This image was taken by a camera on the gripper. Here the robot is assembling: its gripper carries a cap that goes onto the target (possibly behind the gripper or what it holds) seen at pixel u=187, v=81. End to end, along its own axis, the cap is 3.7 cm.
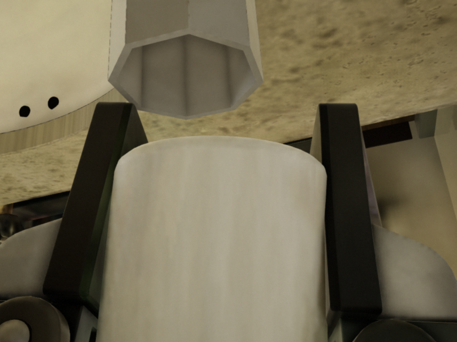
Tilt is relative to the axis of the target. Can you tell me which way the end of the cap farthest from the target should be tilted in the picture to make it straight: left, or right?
Right
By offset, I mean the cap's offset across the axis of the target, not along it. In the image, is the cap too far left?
No
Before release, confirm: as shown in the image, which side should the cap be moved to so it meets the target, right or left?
Left
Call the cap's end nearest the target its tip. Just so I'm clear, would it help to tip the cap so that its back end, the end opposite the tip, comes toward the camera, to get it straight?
Yes
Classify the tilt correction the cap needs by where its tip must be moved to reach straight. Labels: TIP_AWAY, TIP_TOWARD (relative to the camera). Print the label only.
TIP_AWAY
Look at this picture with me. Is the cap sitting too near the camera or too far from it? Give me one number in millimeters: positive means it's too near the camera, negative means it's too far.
+2 mm
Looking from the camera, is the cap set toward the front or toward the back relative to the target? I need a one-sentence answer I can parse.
It is set toward the front.
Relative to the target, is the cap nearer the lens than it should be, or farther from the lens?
Nearer
